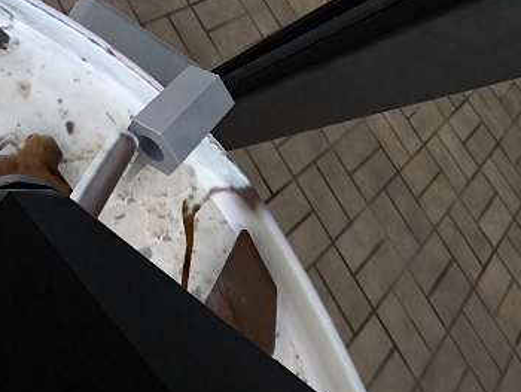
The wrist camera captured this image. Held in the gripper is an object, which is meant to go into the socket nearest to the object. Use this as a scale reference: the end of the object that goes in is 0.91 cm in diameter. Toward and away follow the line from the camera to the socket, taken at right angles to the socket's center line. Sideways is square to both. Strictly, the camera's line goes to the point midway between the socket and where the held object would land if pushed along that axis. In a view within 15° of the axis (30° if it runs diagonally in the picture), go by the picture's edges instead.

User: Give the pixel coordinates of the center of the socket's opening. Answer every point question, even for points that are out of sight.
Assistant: [150, 148]

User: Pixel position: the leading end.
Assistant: [127, 136]

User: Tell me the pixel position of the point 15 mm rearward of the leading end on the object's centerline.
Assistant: [101, 179]

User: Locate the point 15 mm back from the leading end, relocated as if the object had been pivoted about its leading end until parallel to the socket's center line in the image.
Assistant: [91, 170]

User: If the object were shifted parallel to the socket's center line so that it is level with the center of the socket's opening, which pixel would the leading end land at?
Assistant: [130, 133]

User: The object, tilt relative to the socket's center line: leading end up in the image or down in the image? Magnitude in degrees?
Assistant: up, 13°

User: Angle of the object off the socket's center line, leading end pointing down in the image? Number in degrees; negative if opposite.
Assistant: -13

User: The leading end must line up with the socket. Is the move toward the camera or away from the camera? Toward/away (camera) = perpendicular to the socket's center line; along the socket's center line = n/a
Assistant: toward

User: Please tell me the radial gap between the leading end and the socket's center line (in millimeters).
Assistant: 7.6 mm
